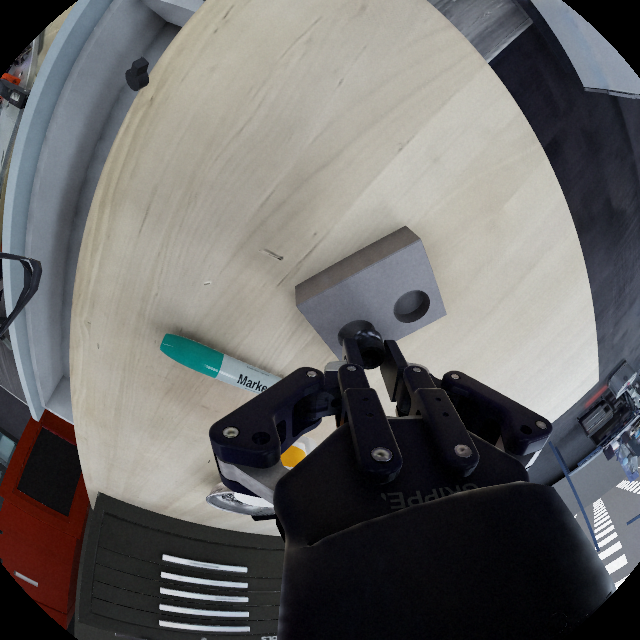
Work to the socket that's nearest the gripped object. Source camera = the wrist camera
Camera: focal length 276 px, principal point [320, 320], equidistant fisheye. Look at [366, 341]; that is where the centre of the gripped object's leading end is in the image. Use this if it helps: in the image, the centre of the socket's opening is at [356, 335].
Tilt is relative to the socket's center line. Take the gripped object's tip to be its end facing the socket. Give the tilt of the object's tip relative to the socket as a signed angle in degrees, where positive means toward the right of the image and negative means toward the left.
+5°
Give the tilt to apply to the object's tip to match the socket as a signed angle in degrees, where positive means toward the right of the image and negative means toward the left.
-5°
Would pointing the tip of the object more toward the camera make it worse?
No
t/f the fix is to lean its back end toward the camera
false
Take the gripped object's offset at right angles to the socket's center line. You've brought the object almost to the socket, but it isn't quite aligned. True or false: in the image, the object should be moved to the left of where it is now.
True
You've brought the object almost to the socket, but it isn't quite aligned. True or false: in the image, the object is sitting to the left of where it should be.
False
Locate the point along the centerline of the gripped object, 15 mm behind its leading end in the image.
[369, 356]
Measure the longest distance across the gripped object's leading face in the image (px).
31 px
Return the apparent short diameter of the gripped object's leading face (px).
24 px
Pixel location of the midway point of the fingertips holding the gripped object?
[368, 352]
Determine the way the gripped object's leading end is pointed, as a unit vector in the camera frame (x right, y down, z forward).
[0.03, -0.53, 0.85]
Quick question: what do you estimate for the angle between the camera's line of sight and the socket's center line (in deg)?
42°
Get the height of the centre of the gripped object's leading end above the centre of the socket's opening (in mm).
7.9 mm
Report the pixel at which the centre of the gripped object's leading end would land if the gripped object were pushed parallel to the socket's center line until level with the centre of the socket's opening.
[364, 334]
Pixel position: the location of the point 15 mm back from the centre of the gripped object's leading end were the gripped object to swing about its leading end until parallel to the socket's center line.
[372, 357]
